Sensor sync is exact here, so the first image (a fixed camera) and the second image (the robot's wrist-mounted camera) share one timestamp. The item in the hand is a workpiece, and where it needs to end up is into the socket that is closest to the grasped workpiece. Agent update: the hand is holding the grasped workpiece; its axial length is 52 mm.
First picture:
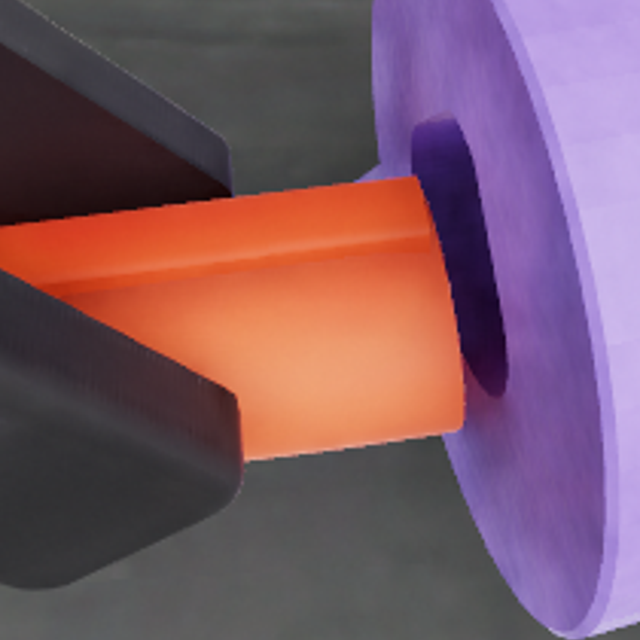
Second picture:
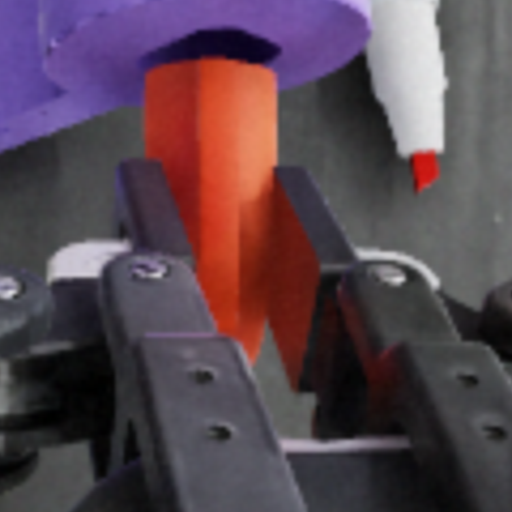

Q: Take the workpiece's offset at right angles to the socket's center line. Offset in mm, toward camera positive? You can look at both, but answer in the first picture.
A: -3 mm

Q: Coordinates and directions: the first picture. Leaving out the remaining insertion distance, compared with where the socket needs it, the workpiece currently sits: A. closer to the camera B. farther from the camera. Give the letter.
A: B

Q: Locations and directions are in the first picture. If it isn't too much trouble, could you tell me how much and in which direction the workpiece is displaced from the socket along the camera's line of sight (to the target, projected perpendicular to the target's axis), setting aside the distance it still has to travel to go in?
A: 3 mm away from the camera

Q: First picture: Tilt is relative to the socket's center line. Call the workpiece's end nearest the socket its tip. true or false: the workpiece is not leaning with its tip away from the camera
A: true

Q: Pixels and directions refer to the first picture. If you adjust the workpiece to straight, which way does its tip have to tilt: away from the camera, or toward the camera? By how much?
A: Away from the camera, 4 degrees

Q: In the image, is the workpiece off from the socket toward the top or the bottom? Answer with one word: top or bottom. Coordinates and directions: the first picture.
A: bottom

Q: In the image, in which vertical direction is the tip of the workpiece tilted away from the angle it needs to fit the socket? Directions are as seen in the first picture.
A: Down

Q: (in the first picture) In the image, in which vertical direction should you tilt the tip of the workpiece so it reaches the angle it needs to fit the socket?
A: Up
